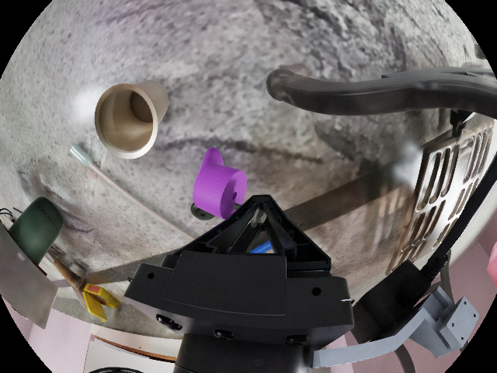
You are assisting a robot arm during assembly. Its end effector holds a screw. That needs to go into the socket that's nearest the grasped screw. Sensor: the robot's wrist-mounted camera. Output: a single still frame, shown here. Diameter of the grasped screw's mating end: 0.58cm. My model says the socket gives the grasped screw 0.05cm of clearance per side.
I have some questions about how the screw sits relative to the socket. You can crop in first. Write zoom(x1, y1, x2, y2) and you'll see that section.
zoom(210, 150, 310, 250)
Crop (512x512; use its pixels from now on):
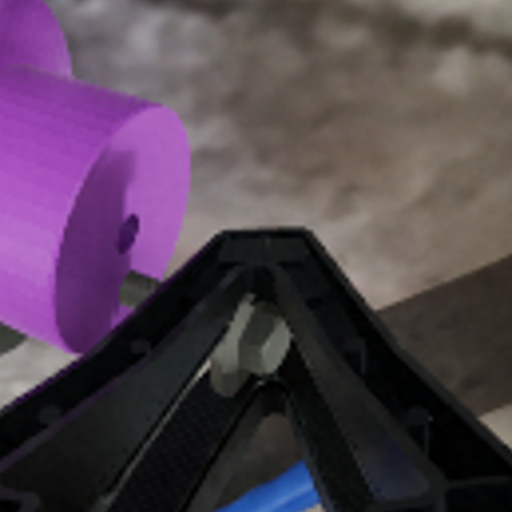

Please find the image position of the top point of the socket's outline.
[136, 213]

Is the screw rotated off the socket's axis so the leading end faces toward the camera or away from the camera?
away

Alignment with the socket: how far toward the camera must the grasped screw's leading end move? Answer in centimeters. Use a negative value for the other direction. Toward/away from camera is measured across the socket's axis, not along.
0.0

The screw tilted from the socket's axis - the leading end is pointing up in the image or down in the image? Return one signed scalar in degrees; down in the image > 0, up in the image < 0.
0

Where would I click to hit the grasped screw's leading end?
[125, 286]

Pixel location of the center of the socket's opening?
[128, 233]

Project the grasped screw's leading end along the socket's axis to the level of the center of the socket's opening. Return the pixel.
[109, 279]

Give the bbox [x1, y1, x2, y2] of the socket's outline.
[116, 213, 139, 253]

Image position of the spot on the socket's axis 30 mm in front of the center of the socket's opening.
[304, 297]

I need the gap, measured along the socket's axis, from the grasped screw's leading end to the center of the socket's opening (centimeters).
0.3 cm
